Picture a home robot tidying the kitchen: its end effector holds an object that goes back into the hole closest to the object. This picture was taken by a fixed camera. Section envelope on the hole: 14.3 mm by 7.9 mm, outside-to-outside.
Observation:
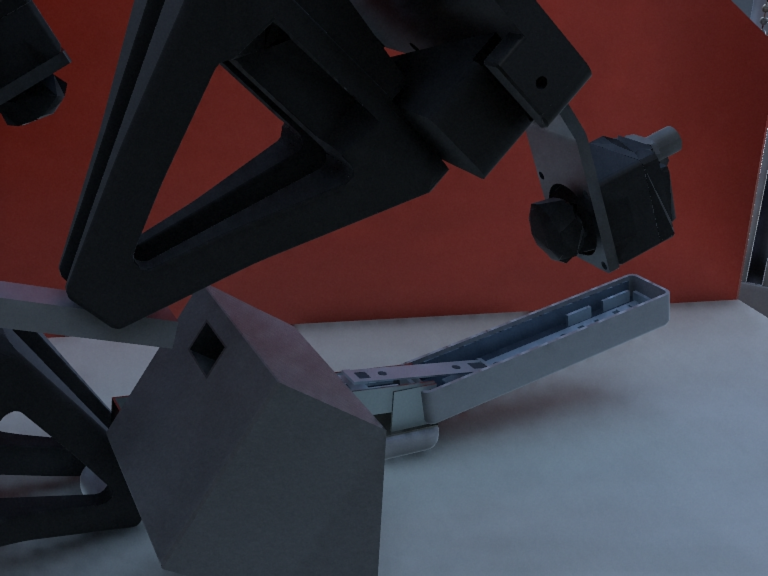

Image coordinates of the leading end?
[169, 326]

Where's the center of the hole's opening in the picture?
[206, 348]

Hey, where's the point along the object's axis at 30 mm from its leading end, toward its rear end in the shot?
[32, 308]

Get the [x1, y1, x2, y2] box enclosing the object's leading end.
[160, 304, 178, 348]

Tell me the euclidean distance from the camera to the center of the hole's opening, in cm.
23.8 cm

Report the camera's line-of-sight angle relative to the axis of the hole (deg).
62.9 degrees

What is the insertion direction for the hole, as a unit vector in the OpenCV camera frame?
[0.72, 0.40, 0.57]

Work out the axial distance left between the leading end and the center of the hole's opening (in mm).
12 mm

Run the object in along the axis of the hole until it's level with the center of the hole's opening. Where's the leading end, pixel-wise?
[212, 345]

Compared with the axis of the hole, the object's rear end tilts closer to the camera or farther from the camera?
farther

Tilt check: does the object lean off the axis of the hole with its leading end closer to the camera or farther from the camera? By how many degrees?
closer, 8.8 degrees

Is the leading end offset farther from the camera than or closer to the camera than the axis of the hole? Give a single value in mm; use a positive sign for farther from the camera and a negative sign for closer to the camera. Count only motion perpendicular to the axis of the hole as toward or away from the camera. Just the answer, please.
-2

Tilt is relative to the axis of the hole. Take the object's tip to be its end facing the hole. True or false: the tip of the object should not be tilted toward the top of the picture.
True

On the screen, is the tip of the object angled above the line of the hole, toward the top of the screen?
Yes

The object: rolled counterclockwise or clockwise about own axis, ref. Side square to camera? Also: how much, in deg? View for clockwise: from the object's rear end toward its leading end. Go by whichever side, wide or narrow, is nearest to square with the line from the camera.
clockwise, 16.7 degrees
